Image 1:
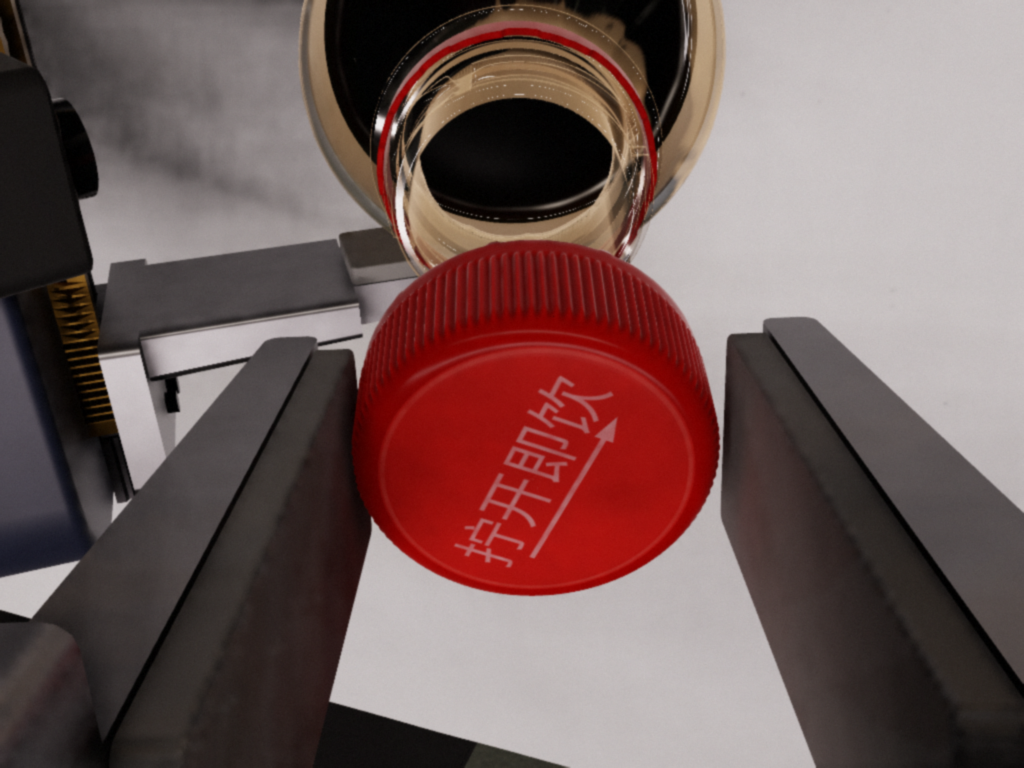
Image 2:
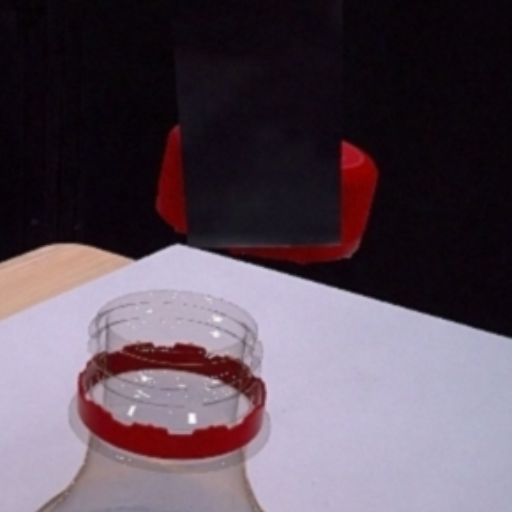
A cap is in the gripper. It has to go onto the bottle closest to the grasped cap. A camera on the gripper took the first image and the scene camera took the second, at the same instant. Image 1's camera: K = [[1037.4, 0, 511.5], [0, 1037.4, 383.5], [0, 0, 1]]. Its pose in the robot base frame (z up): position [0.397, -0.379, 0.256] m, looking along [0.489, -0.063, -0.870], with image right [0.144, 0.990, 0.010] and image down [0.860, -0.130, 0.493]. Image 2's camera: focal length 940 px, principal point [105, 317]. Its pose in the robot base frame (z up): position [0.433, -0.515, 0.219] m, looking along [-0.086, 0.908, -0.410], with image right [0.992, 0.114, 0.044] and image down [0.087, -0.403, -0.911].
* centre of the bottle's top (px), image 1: [518, 210]
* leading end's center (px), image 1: [531, 386]
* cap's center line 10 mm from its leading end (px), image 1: [535, 458]
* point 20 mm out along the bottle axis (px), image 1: [522, 296]
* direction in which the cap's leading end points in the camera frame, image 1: [-0.01, -0.58, 0.81]
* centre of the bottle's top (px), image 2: [176, 320]
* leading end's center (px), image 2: [256, 224]
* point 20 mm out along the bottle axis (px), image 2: [187, 195]
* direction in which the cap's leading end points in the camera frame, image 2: [-0.14, 0.89, 0.43]
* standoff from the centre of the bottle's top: 16.7 mm
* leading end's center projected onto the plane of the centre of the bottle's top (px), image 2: [244, 327]
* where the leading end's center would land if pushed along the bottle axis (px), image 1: [527, 306]
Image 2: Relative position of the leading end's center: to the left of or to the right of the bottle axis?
right
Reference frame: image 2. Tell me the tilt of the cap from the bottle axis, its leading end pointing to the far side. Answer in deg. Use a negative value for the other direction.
+0.4
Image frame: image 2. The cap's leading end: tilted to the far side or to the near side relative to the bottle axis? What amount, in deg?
0.4° to the far side
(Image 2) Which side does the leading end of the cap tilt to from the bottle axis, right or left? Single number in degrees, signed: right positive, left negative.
-5.9
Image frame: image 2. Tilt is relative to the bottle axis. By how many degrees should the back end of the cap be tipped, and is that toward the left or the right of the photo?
5.9°, toward the left.
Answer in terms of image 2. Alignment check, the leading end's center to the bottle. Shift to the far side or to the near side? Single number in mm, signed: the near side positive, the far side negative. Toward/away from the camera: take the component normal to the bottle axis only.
-0.3
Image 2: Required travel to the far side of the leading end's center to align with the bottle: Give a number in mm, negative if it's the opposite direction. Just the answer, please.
+0.3
